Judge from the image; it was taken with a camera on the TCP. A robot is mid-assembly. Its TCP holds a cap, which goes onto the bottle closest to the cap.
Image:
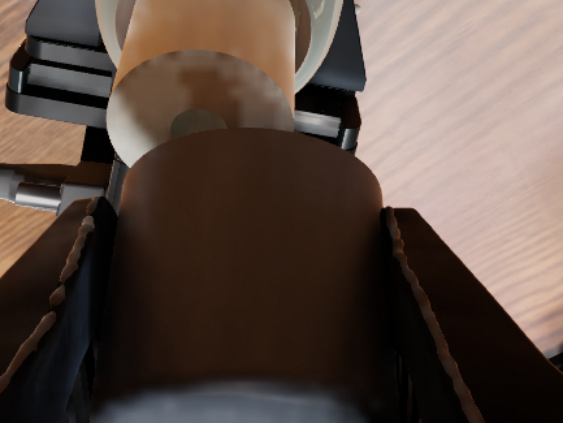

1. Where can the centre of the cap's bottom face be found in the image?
(252, 201)

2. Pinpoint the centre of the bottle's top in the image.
(199, 131)

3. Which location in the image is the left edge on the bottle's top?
(103, 122)

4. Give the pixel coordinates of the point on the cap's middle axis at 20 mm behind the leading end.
(246, 377)

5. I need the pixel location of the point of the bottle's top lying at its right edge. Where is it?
(294, 140)

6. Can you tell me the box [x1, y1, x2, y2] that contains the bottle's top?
[106, 54, 293, 200]

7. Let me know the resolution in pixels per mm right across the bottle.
7.2

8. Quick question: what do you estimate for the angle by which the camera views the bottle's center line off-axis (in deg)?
42°

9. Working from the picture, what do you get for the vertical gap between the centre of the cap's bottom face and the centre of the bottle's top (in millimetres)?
12.1 mm

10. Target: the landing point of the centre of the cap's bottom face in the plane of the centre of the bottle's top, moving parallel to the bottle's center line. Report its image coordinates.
(255, 134)

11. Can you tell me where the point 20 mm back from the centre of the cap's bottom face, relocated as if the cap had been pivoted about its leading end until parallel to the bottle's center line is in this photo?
(244, 351)

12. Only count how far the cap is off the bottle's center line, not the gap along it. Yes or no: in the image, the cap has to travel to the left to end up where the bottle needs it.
Yes

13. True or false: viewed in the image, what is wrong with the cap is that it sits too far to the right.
True

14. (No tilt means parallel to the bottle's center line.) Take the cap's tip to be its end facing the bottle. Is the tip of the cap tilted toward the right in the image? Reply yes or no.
no

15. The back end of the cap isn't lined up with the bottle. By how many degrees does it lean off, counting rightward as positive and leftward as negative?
+2°

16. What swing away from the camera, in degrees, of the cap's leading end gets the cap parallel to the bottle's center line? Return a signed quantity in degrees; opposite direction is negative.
+15
